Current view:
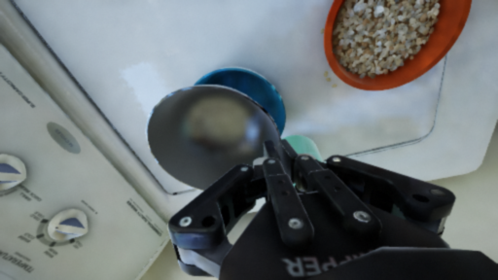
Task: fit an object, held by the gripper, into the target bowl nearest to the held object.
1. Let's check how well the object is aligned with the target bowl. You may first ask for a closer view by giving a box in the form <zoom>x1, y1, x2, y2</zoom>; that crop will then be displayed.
<zoom>120, 20, 340, 240</zoom>
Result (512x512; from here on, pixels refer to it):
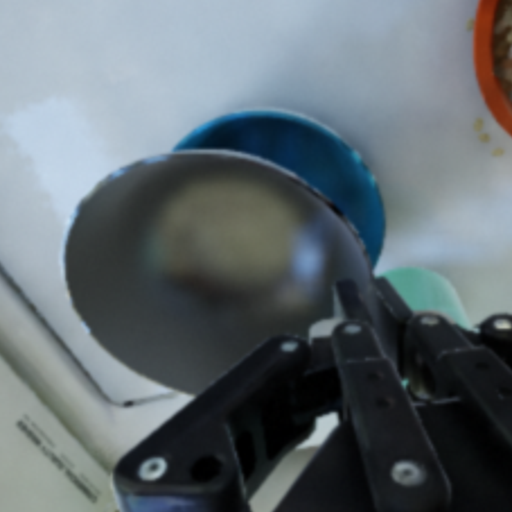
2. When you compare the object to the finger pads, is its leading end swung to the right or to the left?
right
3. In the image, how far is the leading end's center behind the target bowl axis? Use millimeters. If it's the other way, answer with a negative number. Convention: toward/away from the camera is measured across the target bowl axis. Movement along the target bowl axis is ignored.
8
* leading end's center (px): [234, 239]
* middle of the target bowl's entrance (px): [268, 230]
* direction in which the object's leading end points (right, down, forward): [0.02, -0.55, 0.83]
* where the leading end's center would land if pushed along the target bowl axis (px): [236, 235]
